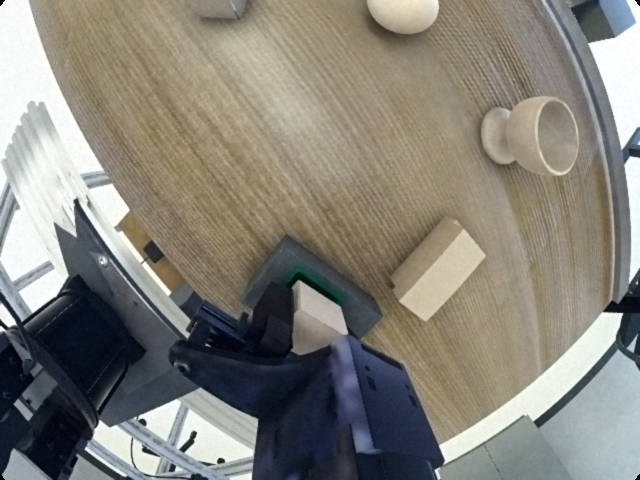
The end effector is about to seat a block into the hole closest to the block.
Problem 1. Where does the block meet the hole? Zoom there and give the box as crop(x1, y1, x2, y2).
crop(240, 220, 390, 370)
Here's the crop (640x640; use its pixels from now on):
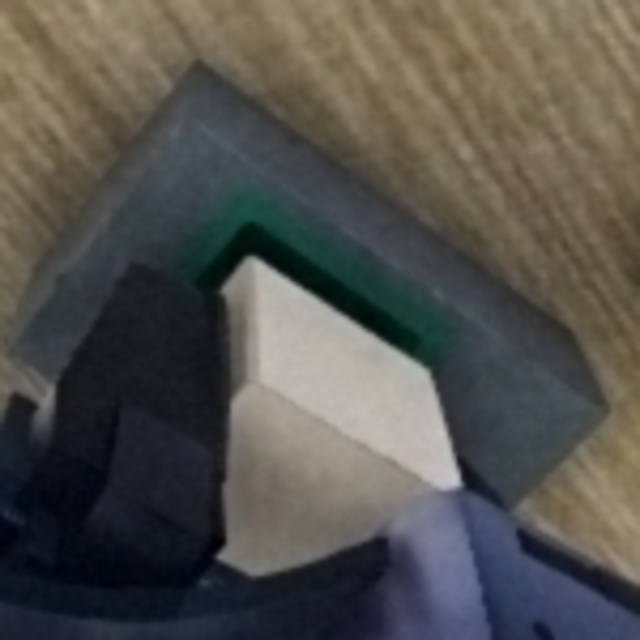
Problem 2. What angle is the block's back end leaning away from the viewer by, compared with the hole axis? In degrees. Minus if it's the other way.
-1
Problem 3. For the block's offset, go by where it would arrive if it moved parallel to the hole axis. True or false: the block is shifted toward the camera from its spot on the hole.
True
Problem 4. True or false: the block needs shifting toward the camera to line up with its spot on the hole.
False
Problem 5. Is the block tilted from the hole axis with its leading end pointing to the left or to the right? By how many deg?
1° left
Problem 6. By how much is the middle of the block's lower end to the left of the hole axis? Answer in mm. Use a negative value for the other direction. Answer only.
-0.5
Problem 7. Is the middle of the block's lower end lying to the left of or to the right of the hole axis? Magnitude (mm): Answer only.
0.5 mm right
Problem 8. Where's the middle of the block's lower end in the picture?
[276, 393]
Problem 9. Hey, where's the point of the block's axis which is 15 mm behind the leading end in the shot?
[280, 458]
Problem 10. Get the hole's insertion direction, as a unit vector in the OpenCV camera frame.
[-0.07, -0.30, 0.95]
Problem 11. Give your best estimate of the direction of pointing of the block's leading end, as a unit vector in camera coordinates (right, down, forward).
[-0.08, -0.29, 0.95]
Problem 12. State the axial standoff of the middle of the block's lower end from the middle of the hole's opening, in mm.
12.1
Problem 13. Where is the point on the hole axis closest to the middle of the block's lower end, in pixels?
[272, 403]
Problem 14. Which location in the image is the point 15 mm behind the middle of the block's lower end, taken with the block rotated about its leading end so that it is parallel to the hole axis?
[278, 460]
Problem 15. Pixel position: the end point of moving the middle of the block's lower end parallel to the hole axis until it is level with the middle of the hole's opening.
[274, 346]
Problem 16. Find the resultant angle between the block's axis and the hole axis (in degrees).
1
